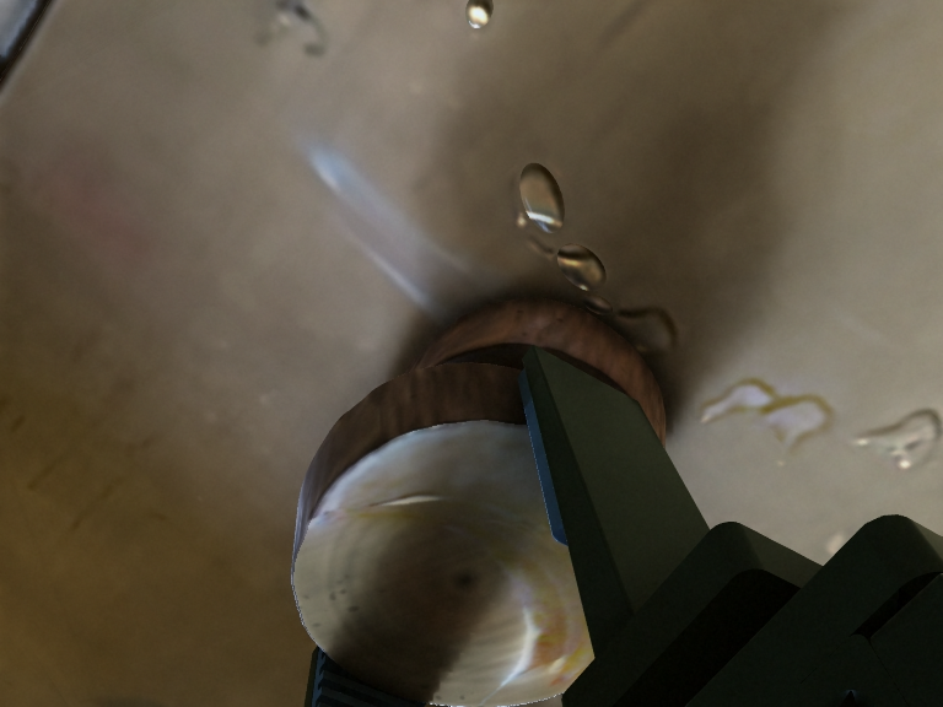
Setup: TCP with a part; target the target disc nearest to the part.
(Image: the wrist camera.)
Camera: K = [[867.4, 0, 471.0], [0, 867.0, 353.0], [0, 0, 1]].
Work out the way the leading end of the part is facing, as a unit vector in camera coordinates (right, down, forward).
[-0.04, -0.50, 0.86]
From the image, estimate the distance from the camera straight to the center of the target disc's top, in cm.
18.8 cm
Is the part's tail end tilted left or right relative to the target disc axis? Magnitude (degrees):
15° right
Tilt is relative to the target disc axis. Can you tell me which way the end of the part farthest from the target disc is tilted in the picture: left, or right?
Right
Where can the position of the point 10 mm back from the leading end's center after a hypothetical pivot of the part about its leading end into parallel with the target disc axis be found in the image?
(463, 548)
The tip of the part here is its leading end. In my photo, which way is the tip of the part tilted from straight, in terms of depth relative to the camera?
Away from the camera
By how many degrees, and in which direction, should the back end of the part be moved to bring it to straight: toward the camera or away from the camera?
5°, away from the camera
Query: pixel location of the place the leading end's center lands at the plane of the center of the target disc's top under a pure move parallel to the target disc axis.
(485, 481)
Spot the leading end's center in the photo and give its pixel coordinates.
(474, 514)
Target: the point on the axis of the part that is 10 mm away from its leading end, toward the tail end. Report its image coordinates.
(476, 548)
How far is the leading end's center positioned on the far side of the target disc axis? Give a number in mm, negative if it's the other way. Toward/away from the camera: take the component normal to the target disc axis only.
+3.2
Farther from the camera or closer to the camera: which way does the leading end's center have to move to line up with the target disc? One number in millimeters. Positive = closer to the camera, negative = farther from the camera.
+3.2
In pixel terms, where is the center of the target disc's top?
(498, 473)
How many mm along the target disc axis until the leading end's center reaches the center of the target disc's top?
10.8 mm
